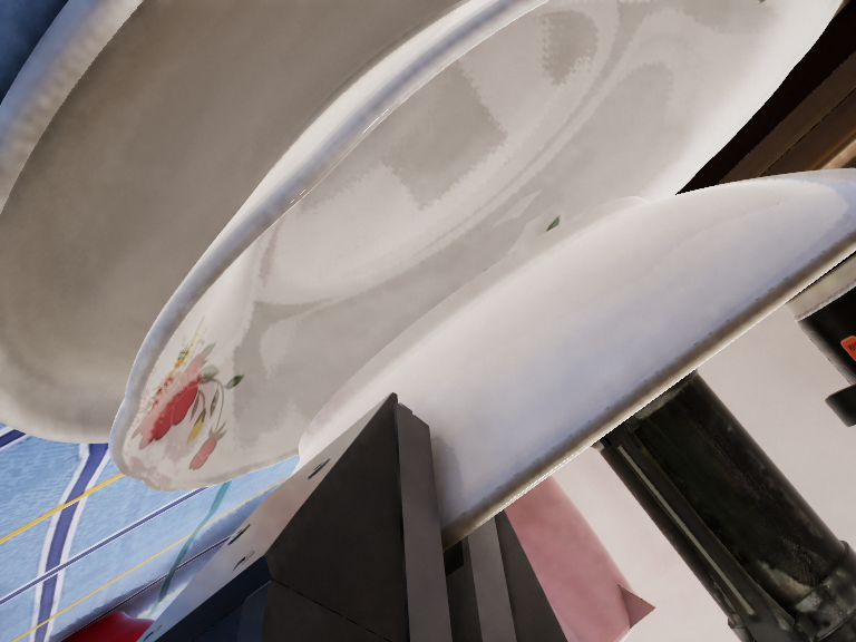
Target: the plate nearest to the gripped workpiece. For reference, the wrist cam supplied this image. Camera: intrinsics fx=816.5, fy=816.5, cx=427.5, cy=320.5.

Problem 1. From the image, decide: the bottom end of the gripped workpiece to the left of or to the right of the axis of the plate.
left
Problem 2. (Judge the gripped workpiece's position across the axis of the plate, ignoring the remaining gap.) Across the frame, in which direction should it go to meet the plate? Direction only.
right
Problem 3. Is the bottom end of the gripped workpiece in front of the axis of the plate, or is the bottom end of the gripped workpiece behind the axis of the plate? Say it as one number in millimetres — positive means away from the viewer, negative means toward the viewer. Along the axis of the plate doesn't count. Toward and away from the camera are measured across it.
7.5
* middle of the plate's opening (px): (506,250)
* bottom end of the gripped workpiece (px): (475,335)
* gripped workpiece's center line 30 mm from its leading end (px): (555,443)
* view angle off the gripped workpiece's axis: 80°
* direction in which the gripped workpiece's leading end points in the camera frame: [-0.57, -0.79, 0.22]
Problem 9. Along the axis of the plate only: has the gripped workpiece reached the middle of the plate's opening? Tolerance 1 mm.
no
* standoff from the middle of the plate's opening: 9.6 mm
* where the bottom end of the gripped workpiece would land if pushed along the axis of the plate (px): (451,302)
